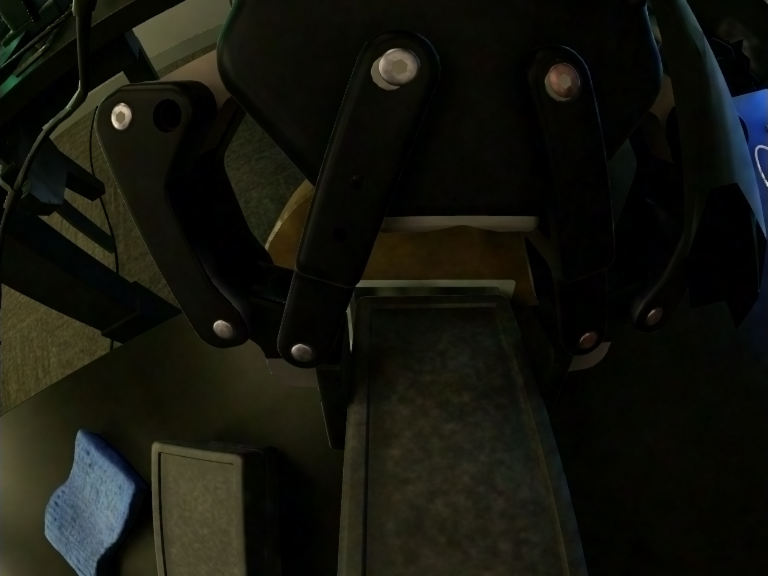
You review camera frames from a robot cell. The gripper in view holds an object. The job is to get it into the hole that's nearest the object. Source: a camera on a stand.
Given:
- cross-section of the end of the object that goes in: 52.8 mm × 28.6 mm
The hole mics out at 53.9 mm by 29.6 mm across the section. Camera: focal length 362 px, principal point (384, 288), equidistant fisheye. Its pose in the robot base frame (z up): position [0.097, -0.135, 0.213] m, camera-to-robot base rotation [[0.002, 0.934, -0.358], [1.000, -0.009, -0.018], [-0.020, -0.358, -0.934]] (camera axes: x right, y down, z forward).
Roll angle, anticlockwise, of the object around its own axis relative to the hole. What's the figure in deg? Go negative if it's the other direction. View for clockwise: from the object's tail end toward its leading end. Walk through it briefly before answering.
Across its leading end, its midline runs from (360, 323) to (497, 320)
Matched to the hole, that would run from (360, 323) to (497, 320)
So it's rolled about 0°
=> 0
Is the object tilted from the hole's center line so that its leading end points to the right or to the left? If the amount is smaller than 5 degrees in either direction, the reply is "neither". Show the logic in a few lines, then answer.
Leading end at (430, 322)
50 mm back along its center line: (446, 448)
If it were straight, that would be at (444, 448)
The difference has a component of 2.2 px to the right
At about 3.62 px/mm, that's 2.2 / 3.62 = 0.6 mm
Its tail end leans asin(0.6 / 50) = 1° that way, so its leading end points to the left
=> neither
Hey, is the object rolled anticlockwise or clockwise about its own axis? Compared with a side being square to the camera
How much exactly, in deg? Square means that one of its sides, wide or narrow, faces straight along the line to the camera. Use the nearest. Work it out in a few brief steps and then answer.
Across its leading end, its midline runs from (360, 323) to (497, 320)
Square to the camera, that would run from (361, 332) to (498, 312)
So it's rolled about 10° clockwise
=> Clockwise, 10 degrees
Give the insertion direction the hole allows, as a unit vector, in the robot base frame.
[-0.86, 0.00, -0.50]
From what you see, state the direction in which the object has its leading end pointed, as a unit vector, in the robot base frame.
[-0.87, -0.01, -0.50]
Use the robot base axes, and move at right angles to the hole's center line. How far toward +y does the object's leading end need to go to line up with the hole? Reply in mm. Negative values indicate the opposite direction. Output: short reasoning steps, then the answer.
Move to the right ≈ -2.3 mm, along [-0.07, 0.99, 0.12]
Move further from the camera ≈ 0.2 mm, along [0.50, 0.14, -0.86]
y: -2.3 × 0.99 + 0.2 × 0.14 = -2.2 mm
=> -2.2
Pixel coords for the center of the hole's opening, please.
(423, 317)
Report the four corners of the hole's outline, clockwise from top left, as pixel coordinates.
(348, 287), (500, 286), (486, 342), (354, 344)
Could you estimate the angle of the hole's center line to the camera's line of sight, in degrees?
44 degrees
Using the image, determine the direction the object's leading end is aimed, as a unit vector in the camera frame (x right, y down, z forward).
[0.00, -0.63, 0.78]
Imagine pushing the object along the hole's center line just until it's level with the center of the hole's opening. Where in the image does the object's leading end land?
(429, 316)
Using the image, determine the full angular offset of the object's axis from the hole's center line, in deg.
1 degree
